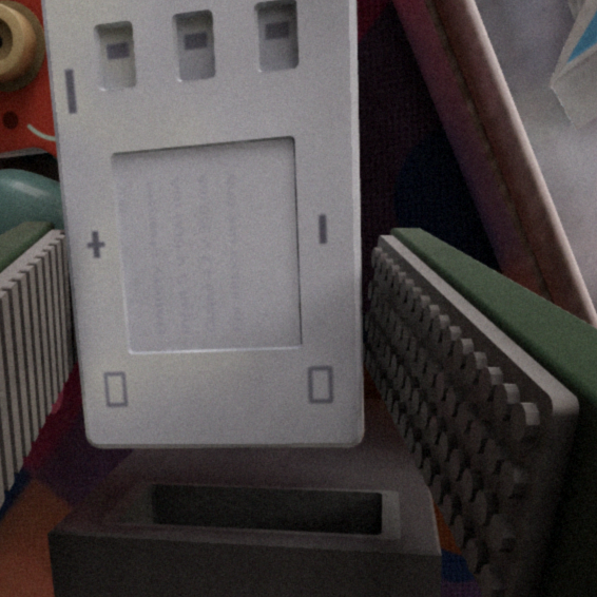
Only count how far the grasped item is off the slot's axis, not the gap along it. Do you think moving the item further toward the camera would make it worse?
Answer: Yes

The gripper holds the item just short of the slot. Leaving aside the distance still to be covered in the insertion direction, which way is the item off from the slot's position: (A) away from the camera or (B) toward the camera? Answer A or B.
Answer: B

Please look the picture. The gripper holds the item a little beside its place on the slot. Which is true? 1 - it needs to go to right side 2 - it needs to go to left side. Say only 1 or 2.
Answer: 1

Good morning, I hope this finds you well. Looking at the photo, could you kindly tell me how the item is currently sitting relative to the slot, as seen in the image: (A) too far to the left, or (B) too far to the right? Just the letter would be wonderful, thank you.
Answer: A

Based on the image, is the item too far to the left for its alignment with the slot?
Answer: Yes
